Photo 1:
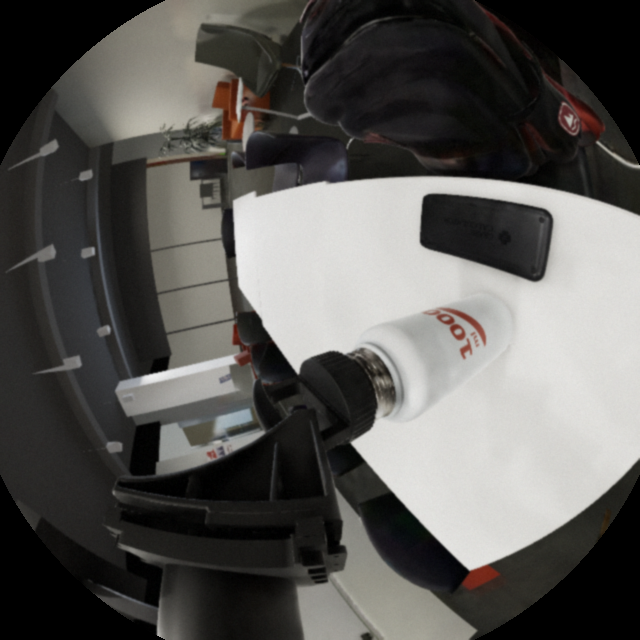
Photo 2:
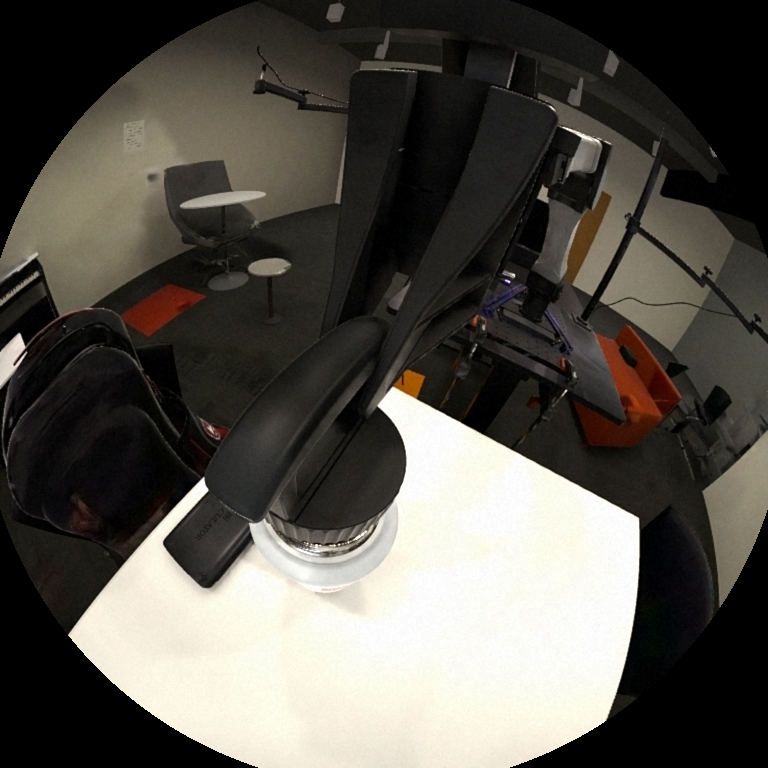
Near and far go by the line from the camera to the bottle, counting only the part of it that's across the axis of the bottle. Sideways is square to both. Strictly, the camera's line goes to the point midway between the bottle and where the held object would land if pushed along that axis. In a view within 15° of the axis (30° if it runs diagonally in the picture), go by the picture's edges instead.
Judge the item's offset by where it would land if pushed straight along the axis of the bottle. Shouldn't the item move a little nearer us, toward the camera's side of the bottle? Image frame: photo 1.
No

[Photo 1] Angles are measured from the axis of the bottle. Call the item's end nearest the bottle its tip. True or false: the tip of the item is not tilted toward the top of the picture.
False

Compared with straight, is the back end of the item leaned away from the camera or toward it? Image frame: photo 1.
Toward the camera
